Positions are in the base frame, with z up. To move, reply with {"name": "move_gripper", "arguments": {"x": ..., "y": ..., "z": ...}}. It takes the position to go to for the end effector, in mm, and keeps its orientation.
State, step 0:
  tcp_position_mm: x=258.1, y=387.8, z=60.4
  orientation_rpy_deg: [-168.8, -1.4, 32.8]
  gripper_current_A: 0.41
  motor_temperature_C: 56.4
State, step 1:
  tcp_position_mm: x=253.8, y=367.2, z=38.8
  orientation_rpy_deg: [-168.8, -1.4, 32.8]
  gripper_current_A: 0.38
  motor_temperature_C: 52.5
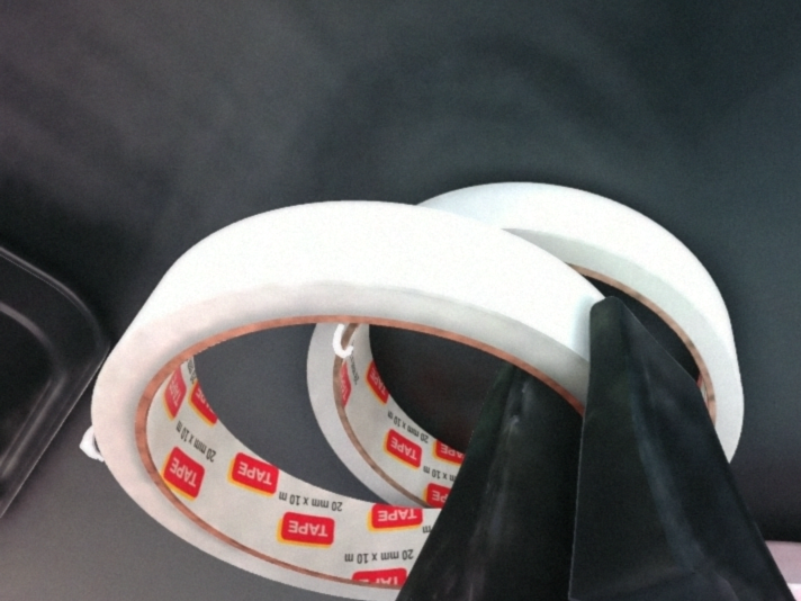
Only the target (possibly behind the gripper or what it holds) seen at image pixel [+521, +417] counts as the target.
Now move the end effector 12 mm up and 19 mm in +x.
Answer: {"name": "move_gripper", "arguments": {"x": 272.8, "y": 367.2, "z": 50.8}}
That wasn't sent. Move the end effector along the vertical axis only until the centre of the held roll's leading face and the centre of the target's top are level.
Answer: {"name": "move_gripper", "arguments": {"x": 253.8, "y": 367.2, "z": 29.5}}
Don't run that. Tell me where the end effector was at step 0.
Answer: x=258.1, y=387.8, z=60.4
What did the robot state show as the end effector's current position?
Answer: x=253.8, y=367.2, z=38.8
